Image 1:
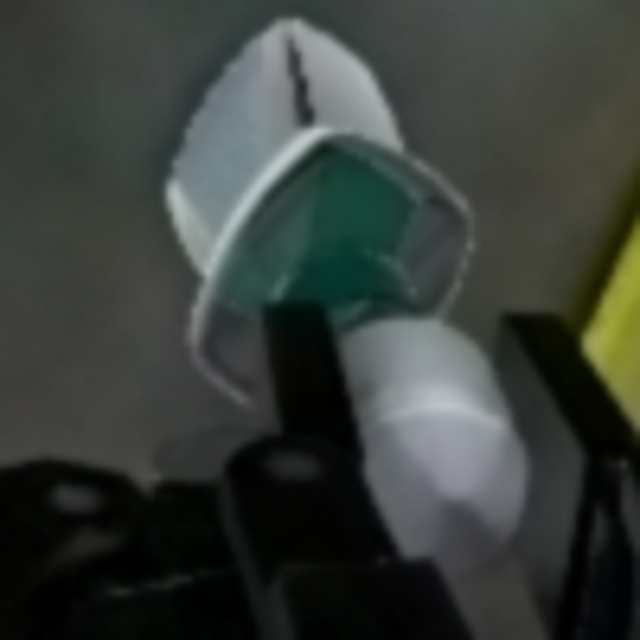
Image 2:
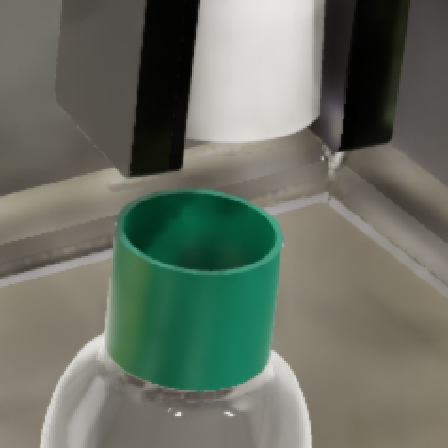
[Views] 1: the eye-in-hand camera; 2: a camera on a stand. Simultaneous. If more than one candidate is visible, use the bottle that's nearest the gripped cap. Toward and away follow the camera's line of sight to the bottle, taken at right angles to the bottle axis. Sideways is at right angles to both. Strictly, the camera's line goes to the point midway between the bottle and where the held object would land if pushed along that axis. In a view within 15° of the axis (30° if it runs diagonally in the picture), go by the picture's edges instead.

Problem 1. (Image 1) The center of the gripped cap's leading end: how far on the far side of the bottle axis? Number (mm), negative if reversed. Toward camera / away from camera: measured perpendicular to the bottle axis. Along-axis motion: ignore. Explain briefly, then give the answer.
Image 1: leading end at (398, 405), bottle at (365, 368)
Image 2: leading end at (222, 105), bottle at (199, 231)
Let g be the gap along the axis, d the offset away from image 1's camera, and s the offset to the right in image 1
s ≈ 1.9 mm
In image 1 it looks 5.3 mm out along the axis: 0.41 g + 0.91 d - 0.01 s = 5.3
In image 2 it looks 14.8 mm out along the axis: 0.87 g + 0.29 d - 0.41 s = 14.8
Solving: g = 18.8 mm, d = -2.6 mm
Answer: -2.6
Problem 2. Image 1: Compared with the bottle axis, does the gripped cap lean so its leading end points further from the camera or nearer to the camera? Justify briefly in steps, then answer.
Leading end at (398, 405)
10 mm back along its center line: (413, 453)
If it were straight, that would be at (414, 443)
The difference has a component of 9.5 px further from the camera
At about 8.19 px/mm, that's 9.5 / 8.19 = 1.2 mm
Its rear end leans asin(1.2 / 10) = 7° that way, so its leading end points nearer to the camera
Answer: Nearer
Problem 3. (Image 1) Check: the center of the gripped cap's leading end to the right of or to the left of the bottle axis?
Right
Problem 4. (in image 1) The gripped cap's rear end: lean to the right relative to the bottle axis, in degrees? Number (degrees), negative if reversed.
-3
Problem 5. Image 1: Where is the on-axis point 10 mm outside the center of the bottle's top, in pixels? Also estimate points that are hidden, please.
(378, 400)
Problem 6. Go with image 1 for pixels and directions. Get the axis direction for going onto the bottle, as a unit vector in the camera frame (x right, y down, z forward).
[-0.05, -0.39, 0.92]
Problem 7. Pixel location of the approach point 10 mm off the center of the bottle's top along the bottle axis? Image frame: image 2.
(207, 158)
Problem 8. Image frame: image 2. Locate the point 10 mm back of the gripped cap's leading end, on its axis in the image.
(225, 25)
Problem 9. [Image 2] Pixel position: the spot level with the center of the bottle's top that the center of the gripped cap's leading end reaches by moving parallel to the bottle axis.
(207, 245)
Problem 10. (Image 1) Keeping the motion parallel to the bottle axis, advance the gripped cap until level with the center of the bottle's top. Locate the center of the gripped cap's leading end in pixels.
(371, 344)
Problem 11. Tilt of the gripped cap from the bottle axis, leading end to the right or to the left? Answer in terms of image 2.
Right
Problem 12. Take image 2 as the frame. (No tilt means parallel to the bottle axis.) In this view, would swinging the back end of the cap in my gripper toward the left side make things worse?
Yes
